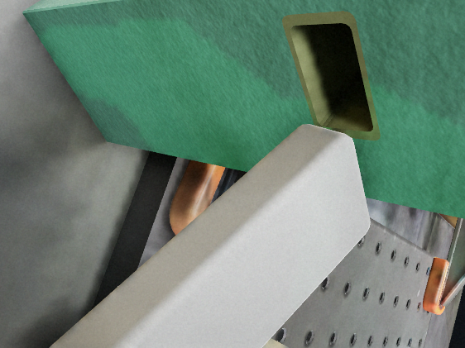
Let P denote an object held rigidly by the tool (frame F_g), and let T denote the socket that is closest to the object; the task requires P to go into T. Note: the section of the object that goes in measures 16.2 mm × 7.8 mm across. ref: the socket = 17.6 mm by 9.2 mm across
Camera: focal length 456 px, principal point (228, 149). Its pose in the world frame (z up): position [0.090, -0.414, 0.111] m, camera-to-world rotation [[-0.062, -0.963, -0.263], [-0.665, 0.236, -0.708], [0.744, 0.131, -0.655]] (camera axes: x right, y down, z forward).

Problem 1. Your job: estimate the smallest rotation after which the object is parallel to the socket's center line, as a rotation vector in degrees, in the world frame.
[11, 6, 1]
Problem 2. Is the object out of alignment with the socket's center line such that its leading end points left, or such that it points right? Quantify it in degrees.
10 degrees right
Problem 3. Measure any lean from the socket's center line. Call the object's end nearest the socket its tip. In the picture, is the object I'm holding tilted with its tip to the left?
No
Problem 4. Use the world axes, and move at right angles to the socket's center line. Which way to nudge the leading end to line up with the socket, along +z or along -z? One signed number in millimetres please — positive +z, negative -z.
-4.4
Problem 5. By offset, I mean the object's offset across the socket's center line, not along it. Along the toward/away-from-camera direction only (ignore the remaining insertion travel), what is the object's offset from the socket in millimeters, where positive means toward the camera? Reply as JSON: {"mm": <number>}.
{"mm": -3.1}
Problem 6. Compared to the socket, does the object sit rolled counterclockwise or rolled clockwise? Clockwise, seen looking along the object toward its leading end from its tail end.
Counterclockwise
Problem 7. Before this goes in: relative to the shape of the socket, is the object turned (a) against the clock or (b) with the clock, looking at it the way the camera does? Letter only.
a
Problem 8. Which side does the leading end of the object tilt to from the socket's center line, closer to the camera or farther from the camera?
Closer
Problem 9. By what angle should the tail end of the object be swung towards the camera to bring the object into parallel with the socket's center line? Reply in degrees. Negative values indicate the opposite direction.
7
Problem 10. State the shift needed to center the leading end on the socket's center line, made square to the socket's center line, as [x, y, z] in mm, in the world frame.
[6.7, 3.4, -4.4]
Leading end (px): (343, 169)
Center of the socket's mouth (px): (332, 80)
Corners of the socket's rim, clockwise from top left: (288, 25), (349, 22), (374, 132), (319, 126)
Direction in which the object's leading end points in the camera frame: [0.72, -0.59, 0.37]
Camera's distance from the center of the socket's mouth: 6.6 cm
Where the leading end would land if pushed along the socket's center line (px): (371, 125)
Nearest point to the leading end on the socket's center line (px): (300, 121)
